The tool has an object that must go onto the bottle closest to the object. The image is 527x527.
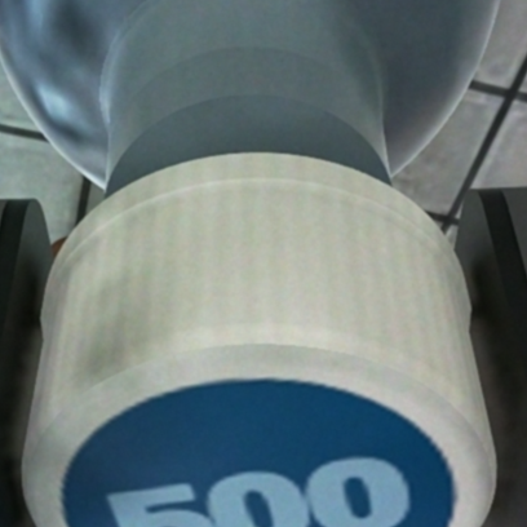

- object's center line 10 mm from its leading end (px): [255, 426]
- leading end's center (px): [254, 323]
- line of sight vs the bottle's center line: 38 degrees
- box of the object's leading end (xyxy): [44, 150, 466, 455]
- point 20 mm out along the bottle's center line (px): [253, 392]
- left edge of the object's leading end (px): [47, 329]
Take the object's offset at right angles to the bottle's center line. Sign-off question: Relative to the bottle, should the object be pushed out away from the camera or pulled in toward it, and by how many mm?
Out away from the camera, 2 mm
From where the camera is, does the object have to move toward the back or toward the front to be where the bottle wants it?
back
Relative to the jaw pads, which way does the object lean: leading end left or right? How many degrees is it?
0 degrees
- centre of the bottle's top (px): [247, 221]
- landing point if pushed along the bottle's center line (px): [249, 203]
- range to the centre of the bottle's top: 9.2 cm
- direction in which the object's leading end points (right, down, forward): [0.02, -0.71, 0.71]
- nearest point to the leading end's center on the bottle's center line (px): [251, 342]
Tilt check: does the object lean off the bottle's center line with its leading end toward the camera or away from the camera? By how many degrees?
1 degree toward
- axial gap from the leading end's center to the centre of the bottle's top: 15 mm
